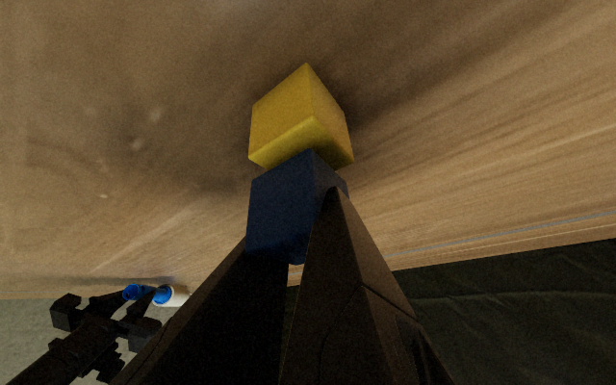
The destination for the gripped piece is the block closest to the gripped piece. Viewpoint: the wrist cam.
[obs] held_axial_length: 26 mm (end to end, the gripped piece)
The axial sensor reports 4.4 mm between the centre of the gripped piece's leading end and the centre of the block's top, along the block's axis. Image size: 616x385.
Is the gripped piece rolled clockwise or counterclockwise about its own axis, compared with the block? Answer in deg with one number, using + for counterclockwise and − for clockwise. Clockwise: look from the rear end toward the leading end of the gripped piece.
0

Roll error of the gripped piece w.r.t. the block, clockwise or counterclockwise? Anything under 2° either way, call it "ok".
ok

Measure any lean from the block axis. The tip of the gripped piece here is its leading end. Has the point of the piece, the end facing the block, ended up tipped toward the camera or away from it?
Away from it

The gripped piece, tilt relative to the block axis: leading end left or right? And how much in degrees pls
0°

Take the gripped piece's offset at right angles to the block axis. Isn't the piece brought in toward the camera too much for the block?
No

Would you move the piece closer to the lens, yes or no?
Yes

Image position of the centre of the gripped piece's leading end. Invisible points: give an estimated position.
(300, 180)

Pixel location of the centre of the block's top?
(303, 161)

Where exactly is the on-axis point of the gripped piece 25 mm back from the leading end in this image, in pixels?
(303, 249)

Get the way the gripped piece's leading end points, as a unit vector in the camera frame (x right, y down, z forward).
[-0.06, -0.84, 0.53]

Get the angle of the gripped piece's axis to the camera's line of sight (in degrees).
54°

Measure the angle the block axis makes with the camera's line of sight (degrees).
53°

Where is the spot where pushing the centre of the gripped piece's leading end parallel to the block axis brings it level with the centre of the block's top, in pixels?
(299, 170)

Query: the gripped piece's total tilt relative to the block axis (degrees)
3°
